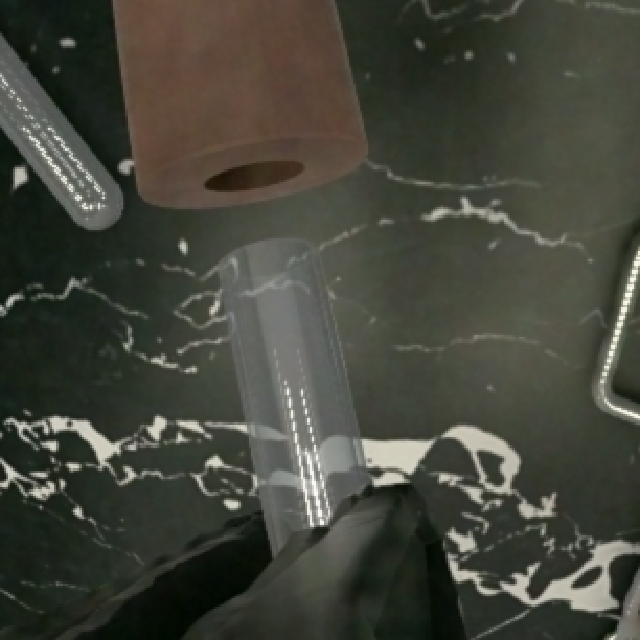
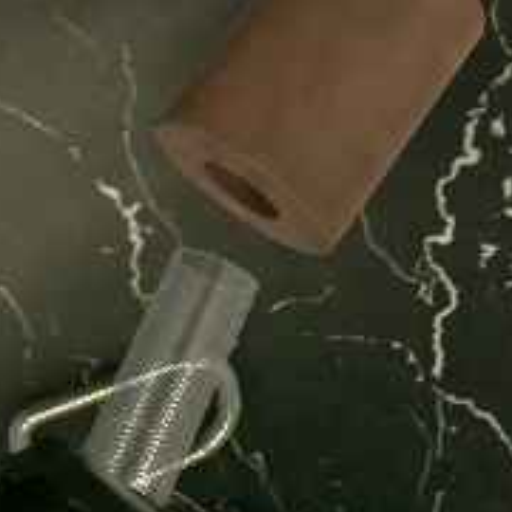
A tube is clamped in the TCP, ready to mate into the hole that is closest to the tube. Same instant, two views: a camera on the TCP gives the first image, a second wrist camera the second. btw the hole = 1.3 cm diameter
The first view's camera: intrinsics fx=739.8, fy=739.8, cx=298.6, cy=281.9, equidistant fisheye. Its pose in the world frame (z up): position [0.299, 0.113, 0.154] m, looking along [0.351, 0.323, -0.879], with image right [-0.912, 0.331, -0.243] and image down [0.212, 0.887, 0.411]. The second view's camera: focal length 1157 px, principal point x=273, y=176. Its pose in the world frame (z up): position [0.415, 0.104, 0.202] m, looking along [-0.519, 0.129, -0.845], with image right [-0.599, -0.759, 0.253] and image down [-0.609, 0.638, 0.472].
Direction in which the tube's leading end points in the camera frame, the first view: [-0.20, -0.92, 0.33]

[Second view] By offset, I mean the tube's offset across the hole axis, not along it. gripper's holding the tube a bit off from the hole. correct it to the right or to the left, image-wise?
to the left

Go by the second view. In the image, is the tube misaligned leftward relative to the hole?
No

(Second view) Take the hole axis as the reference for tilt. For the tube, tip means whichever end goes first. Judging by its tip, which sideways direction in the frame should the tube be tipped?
Right
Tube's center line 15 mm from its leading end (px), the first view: x=293, y=381
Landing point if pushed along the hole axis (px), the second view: x=264, y=202
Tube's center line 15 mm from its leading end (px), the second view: x=170, y=373

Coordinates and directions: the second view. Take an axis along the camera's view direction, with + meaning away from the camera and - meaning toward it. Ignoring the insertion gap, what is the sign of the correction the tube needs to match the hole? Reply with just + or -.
+

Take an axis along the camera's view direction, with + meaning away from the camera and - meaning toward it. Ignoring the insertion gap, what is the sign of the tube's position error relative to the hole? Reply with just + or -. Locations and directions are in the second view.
-
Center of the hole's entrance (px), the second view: x=241, y=191

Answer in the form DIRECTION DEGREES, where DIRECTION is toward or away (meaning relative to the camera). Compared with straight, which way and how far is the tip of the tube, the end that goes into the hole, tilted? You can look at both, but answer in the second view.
away 7
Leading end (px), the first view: x=268, y=259
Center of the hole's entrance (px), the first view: x=254, y=176
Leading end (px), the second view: x=215, y=270
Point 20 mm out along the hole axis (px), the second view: x=154, y=308
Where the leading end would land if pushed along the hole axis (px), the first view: x=251, y=168
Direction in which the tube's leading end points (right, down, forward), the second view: [0.37, -0.85, 0.37]
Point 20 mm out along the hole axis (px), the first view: x=283, y=332
